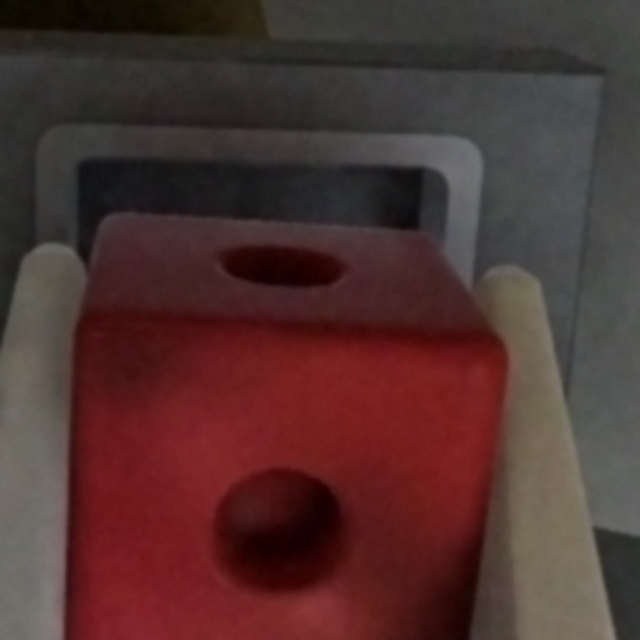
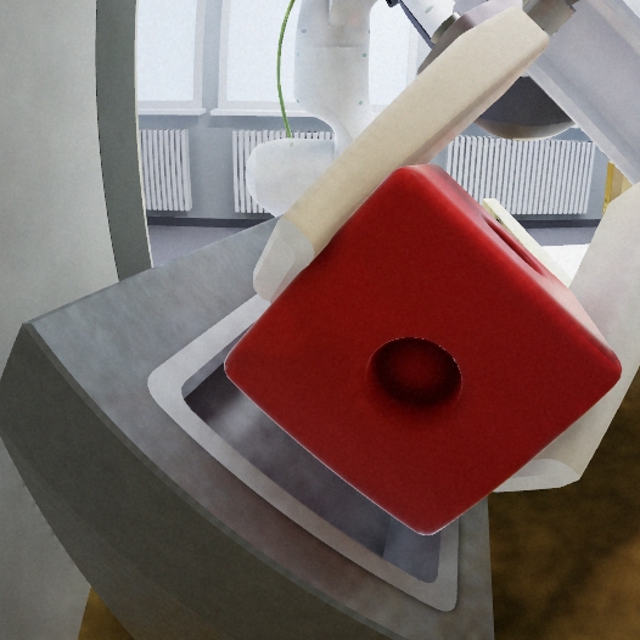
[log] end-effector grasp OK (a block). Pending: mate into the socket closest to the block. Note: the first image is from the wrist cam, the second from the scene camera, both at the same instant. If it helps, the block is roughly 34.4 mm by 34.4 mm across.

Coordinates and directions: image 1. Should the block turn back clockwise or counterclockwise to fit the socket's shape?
counterclockwise

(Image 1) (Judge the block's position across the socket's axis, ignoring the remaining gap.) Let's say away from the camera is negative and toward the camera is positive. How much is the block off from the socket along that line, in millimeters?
-3 mm

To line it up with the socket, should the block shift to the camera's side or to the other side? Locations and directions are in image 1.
the camera's side

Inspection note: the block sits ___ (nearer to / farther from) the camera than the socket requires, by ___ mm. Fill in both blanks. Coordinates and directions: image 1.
Farther from, 3 mm
